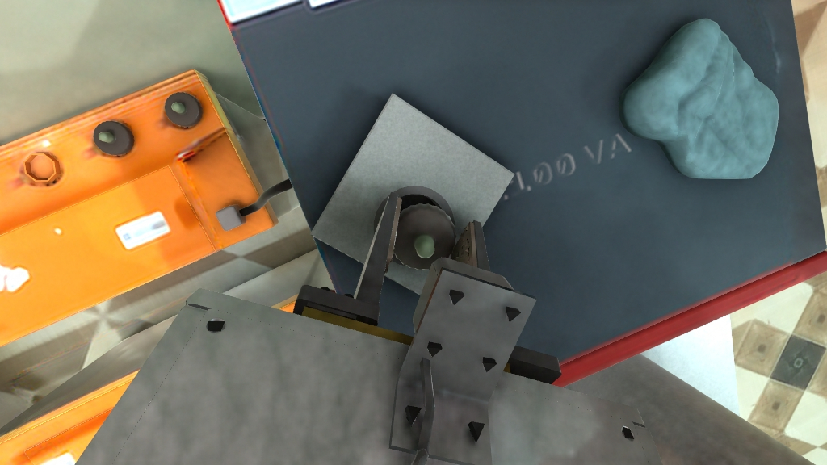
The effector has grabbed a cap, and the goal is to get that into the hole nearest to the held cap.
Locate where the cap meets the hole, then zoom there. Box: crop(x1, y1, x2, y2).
crop(350, 140, 500, 290)
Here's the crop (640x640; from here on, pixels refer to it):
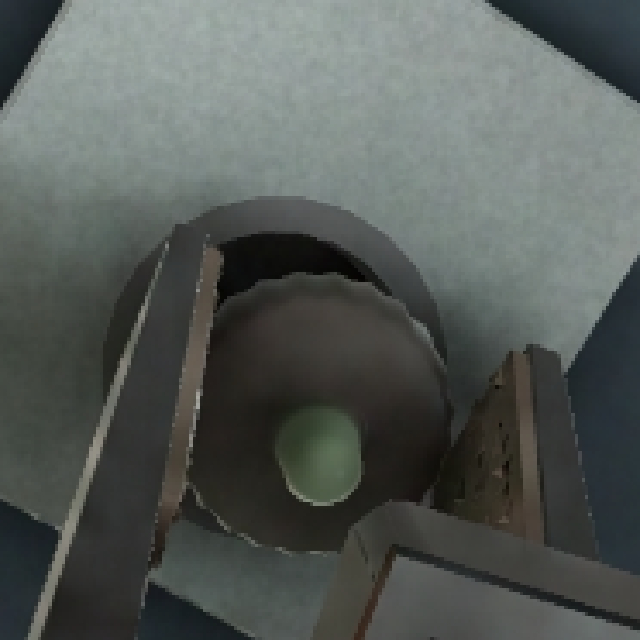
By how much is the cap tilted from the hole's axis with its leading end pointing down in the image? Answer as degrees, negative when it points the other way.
-11.0
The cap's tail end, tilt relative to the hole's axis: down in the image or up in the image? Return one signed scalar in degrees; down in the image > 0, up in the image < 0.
11.0
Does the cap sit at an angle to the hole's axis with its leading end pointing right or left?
Right
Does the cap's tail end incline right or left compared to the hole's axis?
Left
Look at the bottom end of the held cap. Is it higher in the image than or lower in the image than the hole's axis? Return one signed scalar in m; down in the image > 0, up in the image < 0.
0.0036
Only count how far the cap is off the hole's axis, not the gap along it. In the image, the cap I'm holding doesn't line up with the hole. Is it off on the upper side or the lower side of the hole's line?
lower
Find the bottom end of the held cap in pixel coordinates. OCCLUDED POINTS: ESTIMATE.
(308, 403)
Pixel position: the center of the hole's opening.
(277, 372)
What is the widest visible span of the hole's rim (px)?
281
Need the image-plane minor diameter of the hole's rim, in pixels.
274
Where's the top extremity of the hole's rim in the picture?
(277, 231)
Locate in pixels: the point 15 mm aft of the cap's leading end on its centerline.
(318, 446)
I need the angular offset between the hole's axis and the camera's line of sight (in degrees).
11.6
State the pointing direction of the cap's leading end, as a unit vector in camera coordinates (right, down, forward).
[-0.05, -0.34, 0.94]
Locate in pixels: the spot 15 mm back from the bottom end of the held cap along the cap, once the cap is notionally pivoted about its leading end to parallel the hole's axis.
(329, 423)
